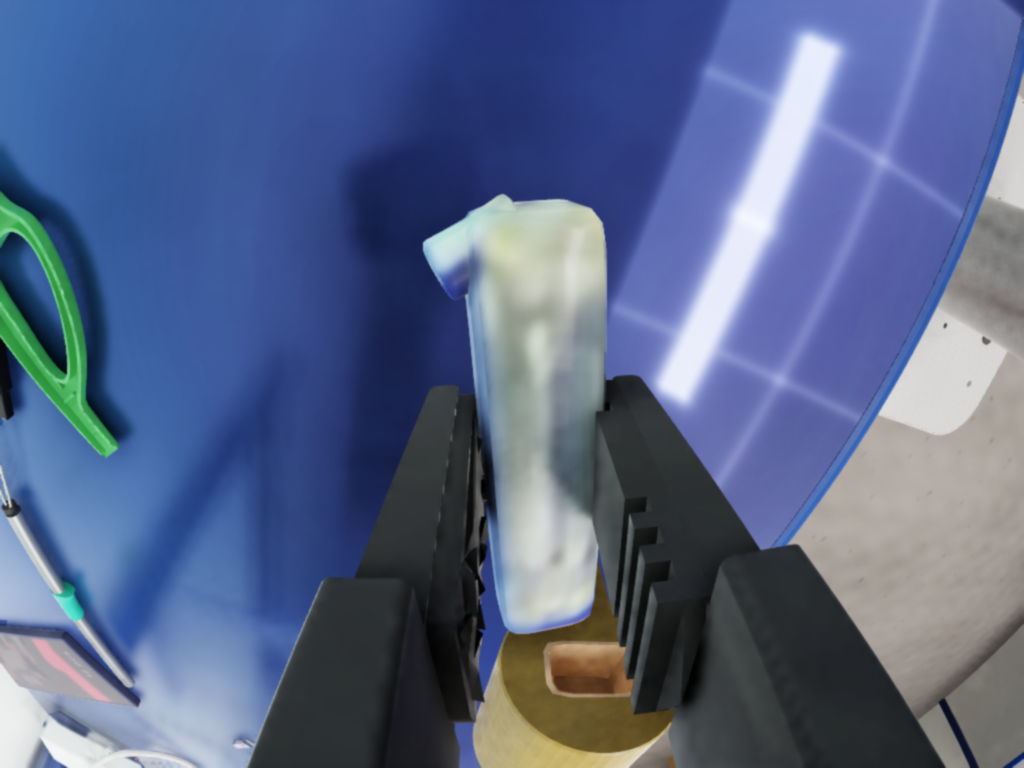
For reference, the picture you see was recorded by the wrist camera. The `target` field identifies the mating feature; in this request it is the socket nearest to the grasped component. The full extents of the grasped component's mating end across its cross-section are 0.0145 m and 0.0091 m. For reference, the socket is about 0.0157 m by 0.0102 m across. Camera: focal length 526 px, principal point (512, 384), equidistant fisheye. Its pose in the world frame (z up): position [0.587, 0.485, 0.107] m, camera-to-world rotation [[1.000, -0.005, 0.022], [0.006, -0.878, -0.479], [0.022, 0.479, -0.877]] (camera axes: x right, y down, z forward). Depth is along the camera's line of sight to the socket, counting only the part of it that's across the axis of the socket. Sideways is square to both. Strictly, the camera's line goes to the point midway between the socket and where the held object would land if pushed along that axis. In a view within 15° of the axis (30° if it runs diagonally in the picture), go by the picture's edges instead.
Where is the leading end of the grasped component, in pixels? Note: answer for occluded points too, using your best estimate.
(545, 614)

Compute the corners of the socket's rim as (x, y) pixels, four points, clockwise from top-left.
(548, 643), (631, 645), (642, 692), (553, 693)

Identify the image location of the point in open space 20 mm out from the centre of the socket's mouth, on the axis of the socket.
(636, 598)

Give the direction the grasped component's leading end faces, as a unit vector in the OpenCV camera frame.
[0.06, 0.90, 0.44]

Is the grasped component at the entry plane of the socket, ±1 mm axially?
no

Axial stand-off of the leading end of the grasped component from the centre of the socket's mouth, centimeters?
0.87 cm

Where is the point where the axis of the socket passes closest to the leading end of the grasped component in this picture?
(611, 641)

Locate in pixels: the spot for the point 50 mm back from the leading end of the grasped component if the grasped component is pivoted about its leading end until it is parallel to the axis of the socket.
(650, 323)

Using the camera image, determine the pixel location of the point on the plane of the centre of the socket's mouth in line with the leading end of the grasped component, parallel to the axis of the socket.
(533, 643)

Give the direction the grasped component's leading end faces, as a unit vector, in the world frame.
[0.07, -1.00, 0.05]

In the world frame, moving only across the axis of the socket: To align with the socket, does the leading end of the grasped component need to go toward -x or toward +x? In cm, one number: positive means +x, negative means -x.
1.04

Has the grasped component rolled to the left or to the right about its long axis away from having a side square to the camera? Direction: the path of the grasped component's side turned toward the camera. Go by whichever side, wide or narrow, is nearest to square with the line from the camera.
right

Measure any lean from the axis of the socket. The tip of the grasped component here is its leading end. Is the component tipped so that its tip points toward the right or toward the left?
Its tip points toward the right.

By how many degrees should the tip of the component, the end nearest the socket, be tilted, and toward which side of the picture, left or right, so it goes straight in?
14° to the left

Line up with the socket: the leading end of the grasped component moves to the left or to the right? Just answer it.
right

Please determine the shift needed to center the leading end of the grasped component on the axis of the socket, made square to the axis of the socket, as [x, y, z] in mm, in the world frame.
[10.4, -2.0, 4.7]

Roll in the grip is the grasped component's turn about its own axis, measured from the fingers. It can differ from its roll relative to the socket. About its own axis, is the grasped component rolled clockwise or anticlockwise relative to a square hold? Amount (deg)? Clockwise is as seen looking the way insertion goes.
anticlockwise, 9°

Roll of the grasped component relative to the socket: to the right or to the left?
right
